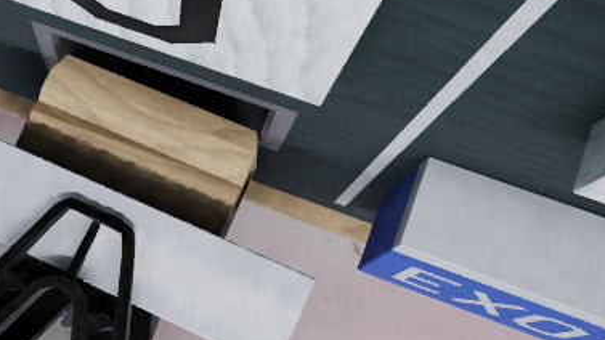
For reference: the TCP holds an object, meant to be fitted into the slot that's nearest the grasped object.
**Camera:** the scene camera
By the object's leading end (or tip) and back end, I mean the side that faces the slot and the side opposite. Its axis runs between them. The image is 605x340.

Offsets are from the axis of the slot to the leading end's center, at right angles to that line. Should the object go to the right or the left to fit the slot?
It should go to the left.

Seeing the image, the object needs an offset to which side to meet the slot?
The left

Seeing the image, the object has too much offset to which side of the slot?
The right

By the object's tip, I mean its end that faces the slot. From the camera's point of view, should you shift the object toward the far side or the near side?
The far side

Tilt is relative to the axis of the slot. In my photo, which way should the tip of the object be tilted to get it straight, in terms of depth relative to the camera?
Away from the camera

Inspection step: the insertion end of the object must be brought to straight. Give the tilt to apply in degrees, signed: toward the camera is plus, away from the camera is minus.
-6.6°

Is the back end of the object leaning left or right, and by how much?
Left, 2.7°

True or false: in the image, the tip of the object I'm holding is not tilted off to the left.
True

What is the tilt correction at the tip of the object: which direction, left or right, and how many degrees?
Left, 2.7°
